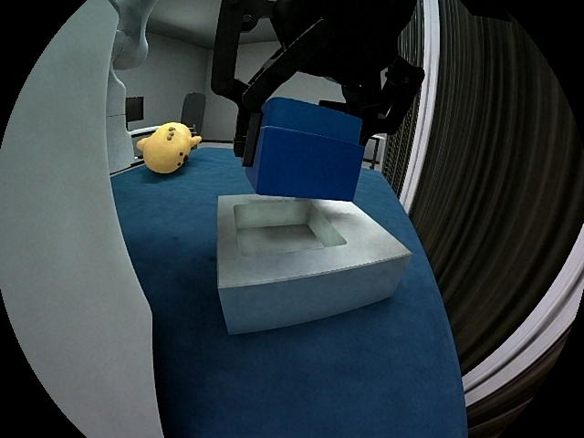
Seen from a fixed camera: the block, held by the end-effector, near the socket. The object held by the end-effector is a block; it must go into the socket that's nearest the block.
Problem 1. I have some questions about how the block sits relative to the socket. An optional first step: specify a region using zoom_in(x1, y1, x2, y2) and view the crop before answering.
zoom_in(140, 60, 360, 280)
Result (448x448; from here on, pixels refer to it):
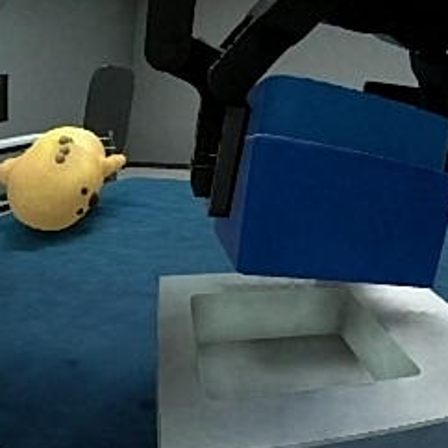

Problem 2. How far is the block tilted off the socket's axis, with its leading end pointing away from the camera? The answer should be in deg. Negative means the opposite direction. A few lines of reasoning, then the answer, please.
If it were straight, the block would be seen about 72° from end-on
It's seen about 78° from end-on
Its tail end leans 78 - 72 = 6° further from the camera, so its leading end points nearer to the camera
So: -6

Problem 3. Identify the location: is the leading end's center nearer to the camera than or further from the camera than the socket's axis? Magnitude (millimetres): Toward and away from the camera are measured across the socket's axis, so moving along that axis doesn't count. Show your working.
Leading end at (312, 254), socket at (292, 330)
Gap along the axis ≈ 21.7 mm
Pushed straight in, it lands at (306, 309)
Its miss has a component of 22.1 px further from the camera
Scale that way ≈ 1.27 px/mm
Offset = 22.1 / 1.27 = 17.4 mm
So: further, 17.4 mm

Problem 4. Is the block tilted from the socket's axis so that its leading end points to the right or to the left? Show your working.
Leading end at (312, 254)
50 mm back along its center line: (336, 116)
If it were straight, that would be at (326, 113)
The difference has a component of 10.5 px to the right
At about 2.98 px/mm, that's 10.5 / 2.98 = 3.5 mm
Its tail end leans asin(3.5 / 50) = 4° that way, so its leading end points to the left
So: left

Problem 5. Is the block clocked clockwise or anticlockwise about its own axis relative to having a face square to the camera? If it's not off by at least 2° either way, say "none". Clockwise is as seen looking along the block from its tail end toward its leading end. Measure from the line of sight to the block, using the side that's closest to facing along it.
anticlockwise
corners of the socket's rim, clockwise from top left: (189, 294), (346, 287), (424, 374), (203, 400)
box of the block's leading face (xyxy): [212, 229, 436, 289]
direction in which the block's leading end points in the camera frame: [-0.16, 0.92, 0.36]
